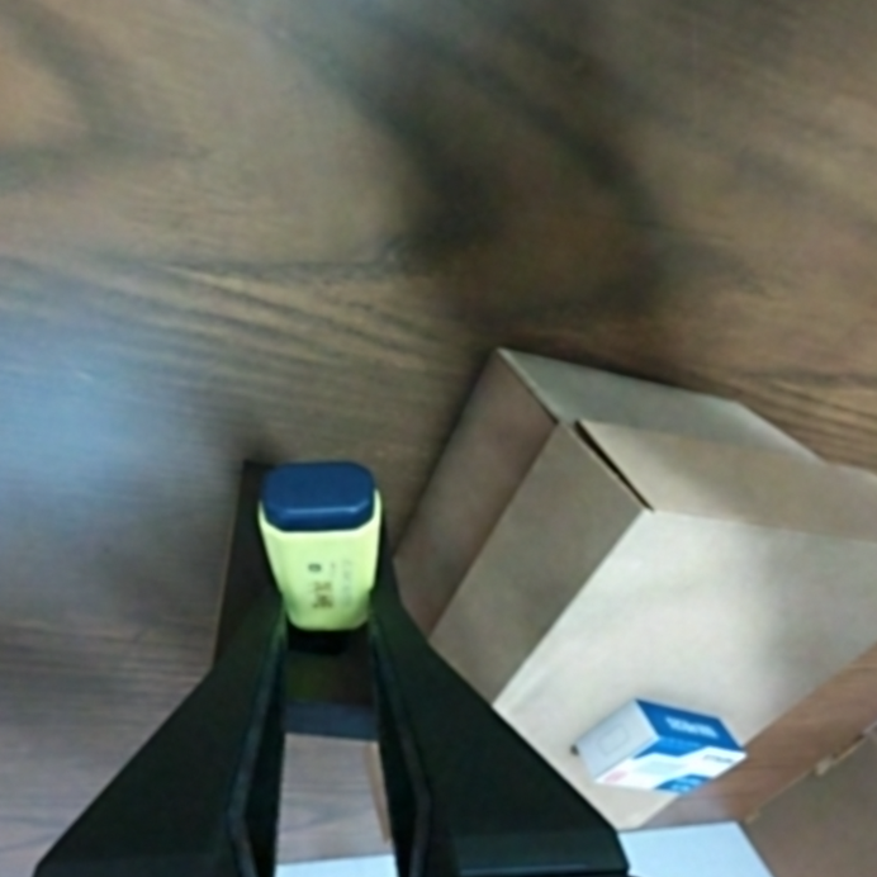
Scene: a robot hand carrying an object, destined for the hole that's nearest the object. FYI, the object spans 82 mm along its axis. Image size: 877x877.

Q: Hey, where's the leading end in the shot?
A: (328, 606)

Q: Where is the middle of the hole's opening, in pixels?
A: (308, 630)

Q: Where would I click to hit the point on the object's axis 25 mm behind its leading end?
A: (326, 582)

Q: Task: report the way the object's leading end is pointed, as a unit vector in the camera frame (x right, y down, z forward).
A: [0.00, 0.53, 0.85]

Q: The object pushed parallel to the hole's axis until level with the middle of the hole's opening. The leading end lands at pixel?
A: (319, 628)

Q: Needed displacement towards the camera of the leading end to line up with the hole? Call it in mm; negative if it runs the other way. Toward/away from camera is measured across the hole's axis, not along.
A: 2.3

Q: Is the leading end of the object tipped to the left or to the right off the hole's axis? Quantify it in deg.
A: 7 degrees right

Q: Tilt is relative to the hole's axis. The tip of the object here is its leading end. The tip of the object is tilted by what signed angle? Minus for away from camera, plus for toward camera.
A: -30°

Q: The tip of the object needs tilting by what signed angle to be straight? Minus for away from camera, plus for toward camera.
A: +30°
